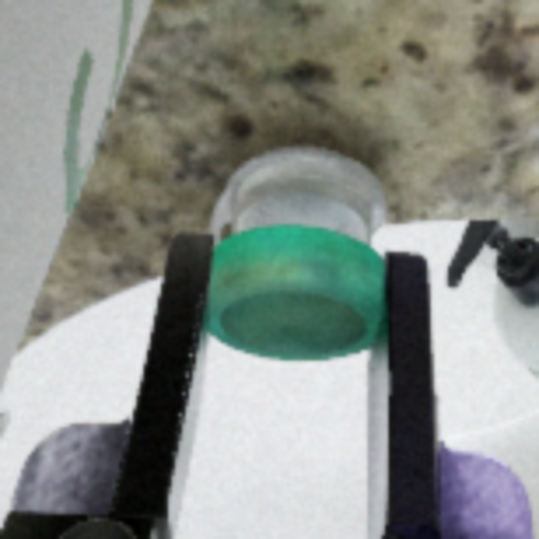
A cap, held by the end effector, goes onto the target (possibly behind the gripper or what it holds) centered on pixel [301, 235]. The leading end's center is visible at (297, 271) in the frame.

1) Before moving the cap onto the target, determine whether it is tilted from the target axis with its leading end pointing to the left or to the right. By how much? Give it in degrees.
left, 0.7°

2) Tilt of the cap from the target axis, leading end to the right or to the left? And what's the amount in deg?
left, 0.7°

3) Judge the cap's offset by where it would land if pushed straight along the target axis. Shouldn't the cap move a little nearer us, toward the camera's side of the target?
No

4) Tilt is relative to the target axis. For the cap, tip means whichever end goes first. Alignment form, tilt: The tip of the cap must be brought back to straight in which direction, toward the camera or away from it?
The tip must be brought back 6.6° away from the camera.

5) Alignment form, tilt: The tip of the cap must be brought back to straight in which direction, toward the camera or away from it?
The tip must be brought back 6.6° away from the camera.
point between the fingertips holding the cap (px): (297, 272)
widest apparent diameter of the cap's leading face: 183 px
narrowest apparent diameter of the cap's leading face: 87 px
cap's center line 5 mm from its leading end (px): (295, 300)
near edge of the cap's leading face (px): (302, 224)
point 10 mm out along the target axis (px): (297, 283)
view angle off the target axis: 54.4°
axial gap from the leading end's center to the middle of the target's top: 12.4 mm
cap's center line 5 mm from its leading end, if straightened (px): (295, 298)
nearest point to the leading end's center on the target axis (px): (295, 295)
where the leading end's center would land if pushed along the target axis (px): (303, 210)
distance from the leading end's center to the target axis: 7.3 mm
